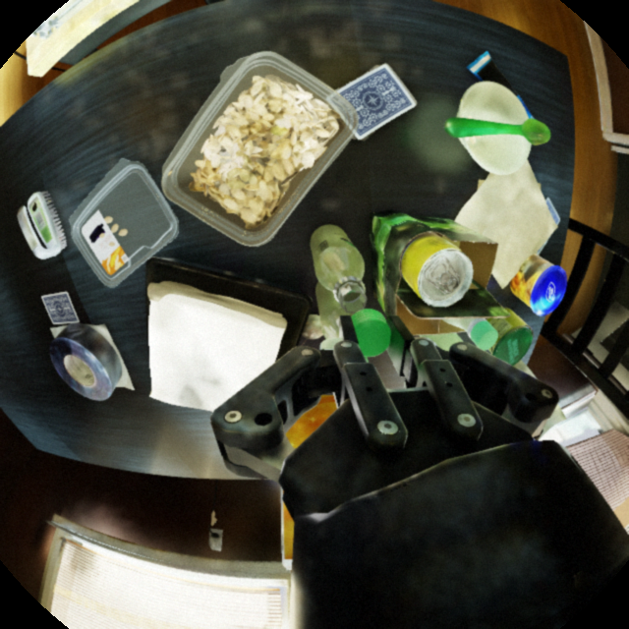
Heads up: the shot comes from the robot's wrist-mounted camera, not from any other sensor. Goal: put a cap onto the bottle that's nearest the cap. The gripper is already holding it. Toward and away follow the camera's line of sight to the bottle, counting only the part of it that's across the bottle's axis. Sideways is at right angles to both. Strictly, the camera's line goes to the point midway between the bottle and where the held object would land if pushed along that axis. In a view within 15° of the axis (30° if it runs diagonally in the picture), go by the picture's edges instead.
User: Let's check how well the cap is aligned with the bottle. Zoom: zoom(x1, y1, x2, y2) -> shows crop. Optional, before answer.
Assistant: zoom(300, 270, 400, 370)
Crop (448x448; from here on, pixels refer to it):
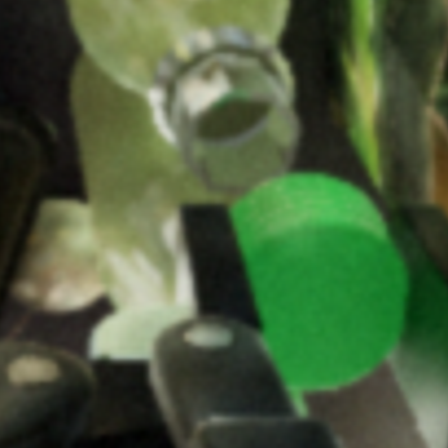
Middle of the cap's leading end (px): [297, 252]
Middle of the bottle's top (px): [242, 143]
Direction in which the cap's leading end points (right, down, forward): [0.00, -0.39, 0.92]
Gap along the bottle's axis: 34.1 mm
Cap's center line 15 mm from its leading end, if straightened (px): [322, 314]
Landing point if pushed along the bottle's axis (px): [251, 139]
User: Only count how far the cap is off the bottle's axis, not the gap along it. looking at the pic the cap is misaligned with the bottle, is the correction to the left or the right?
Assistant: to the left
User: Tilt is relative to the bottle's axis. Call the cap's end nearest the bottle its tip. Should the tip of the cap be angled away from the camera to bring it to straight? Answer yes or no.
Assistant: no
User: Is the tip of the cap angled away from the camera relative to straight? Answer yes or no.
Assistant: yes
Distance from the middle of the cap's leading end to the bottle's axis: 1.7 mm
